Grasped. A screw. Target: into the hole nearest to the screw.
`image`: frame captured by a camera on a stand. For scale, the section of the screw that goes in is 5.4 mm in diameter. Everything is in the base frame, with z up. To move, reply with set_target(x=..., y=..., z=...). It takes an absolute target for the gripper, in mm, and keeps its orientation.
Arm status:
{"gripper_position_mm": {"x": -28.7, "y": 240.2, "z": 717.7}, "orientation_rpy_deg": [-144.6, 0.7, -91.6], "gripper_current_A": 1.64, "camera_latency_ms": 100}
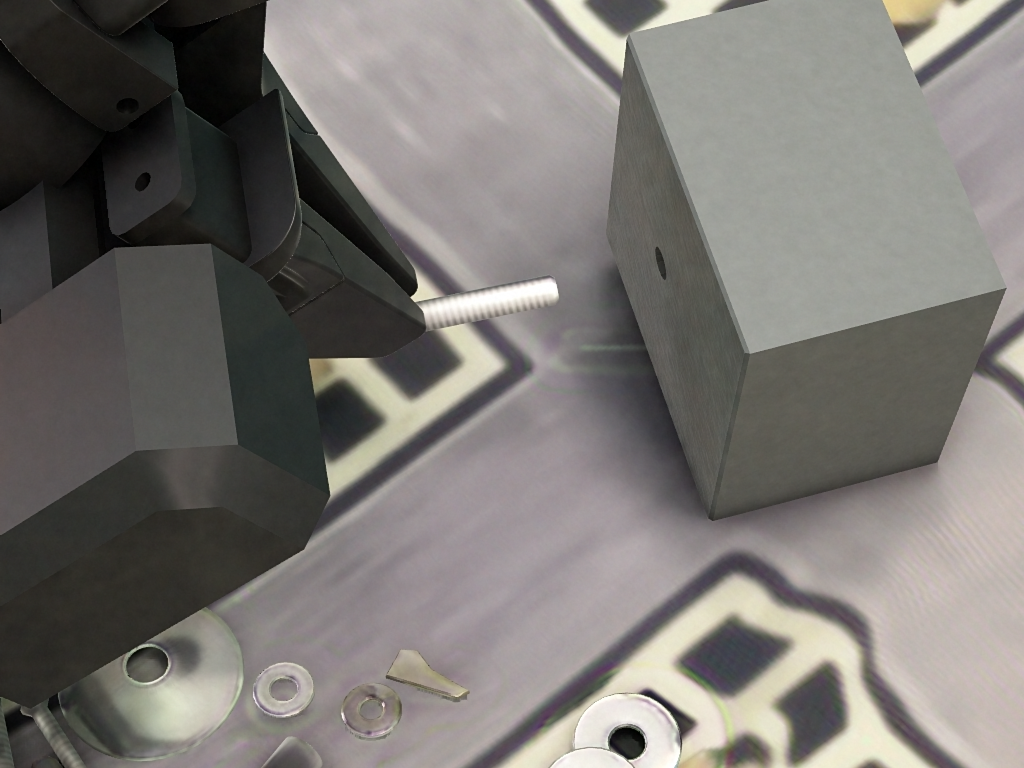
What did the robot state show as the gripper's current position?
{"x": -28.7, "y": 240.2, "z": 717.7}
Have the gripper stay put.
set_target(x=-28.7, y=240.2, z=717.7)
